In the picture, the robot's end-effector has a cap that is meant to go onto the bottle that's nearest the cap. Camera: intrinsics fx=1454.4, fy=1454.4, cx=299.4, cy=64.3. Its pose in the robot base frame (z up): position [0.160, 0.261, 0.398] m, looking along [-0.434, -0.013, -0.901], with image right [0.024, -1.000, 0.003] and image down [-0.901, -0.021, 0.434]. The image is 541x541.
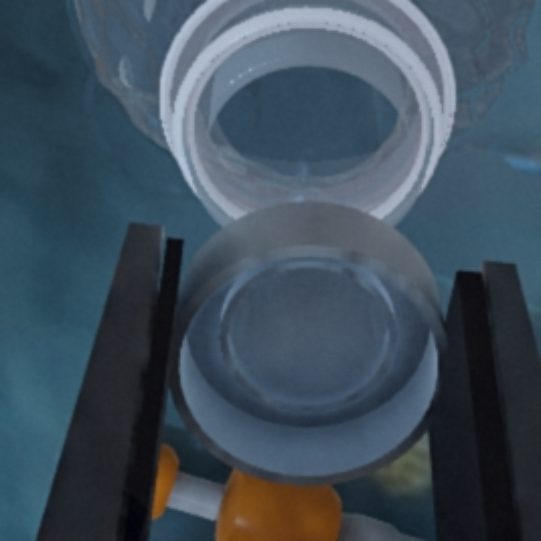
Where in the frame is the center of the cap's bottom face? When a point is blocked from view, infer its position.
(307, 316)

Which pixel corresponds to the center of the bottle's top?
(308, 158)

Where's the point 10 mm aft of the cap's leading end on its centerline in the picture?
(308, 360)

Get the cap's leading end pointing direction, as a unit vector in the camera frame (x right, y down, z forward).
[0.00, -0.37, 0.93]

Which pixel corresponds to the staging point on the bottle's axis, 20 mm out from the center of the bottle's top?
(309, 245)

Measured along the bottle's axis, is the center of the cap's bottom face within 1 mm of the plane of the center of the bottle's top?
no

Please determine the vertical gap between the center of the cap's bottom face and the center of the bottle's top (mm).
5.3 mm

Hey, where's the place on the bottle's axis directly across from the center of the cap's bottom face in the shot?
(308, 179)

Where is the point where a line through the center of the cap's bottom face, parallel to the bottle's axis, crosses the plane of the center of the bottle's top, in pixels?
(307, 292)

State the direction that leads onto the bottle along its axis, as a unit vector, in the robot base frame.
[0.00, 0.00, -1.00]

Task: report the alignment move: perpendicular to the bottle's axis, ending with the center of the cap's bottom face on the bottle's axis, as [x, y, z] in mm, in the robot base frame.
[20.3, 0.4, 0.0]

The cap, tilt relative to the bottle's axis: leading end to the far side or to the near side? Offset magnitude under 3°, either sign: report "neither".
far side

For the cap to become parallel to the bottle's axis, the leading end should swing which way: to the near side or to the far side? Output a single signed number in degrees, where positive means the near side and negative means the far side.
3.8

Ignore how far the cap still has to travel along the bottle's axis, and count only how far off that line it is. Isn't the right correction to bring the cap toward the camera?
Yes

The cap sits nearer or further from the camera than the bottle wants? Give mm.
Further, 20.3 mm.

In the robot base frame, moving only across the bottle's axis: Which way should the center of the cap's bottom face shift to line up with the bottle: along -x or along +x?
+x

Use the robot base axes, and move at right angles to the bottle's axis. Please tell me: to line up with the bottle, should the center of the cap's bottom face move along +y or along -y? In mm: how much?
+y, 0.4 mm

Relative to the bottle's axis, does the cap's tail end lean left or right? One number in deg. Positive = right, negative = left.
0.2
